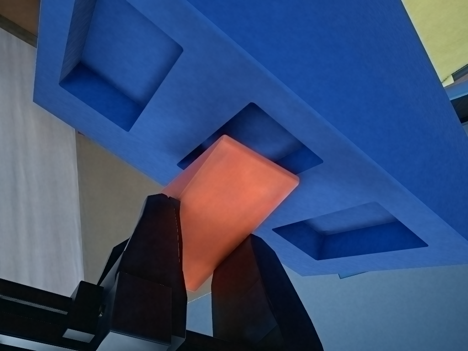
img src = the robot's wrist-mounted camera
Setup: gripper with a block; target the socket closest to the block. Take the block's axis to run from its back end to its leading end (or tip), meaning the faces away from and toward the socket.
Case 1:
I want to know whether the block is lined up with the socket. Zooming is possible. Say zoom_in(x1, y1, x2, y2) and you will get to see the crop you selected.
zoom_in(150, 20, 430, 300)
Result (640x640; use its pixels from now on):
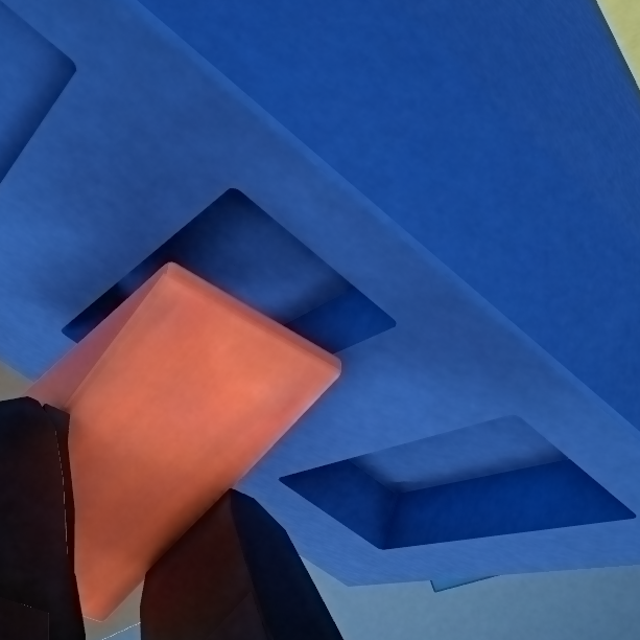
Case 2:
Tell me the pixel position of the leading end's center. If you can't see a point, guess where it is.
[146, 393]
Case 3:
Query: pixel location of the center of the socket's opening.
[205, 327]
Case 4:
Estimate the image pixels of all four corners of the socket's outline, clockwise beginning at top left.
[58, 331], [232, 185], [402, 323], [187, 418]
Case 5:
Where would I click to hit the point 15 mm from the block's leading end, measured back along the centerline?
[128, 482]
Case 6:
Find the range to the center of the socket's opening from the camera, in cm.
12.9 cm
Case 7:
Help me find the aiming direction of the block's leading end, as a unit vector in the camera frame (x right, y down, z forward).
[0.14, -0.82, 0.56]
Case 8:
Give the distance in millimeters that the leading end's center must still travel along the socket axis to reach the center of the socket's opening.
15.0 mm
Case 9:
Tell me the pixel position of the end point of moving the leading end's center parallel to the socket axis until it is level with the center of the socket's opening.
[182, 319]
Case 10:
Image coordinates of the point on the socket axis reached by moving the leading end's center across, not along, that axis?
[170, 402]
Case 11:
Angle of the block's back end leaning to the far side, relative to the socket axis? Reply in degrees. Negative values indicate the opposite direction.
-5
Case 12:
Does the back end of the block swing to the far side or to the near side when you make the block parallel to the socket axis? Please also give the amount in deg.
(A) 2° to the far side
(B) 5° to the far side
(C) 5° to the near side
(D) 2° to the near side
B
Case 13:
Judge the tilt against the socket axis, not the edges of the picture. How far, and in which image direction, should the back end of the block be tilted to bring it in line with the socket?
13° to the left
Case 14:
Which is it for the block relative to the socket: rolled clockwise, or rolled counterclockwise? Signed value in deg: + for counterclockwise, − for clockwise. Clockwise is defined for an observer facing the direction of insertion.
-1
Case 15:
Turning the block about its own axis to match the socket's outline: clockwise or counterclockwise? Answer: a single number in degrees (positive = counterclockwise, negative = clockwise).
1
